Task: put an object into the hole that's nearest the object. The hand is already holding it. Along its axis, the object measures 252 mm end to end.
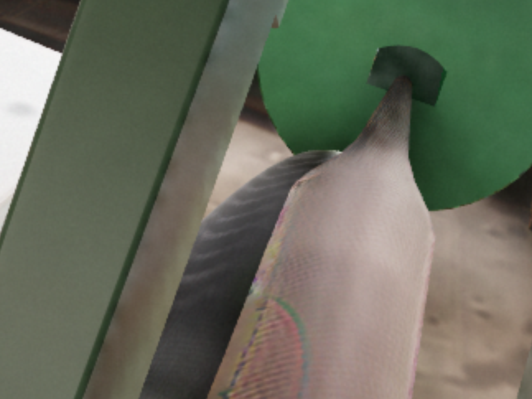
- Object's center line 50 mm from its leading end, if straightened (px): (367, 210)
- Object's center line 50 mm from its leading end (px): (364, 209)
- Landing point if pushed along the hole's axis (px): (404, 78)
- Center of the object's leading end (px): (404, 80)

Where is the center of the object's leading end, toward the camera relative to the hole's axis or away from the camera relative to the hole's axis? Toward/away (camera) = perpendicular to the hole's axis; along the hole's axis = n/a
Away

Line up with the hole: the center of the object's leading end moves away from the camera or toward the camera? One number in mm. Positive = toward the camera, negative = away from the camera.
1.6
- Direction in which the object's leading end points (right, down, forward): [0.19, -0.27, 0.95]
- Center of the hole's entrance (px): (408, 71)

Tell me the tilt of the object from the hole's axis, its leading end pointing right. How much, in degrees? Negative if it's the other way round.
0
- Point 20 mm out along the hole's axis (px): (396, 115)
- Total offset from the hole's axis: 1.7 mm
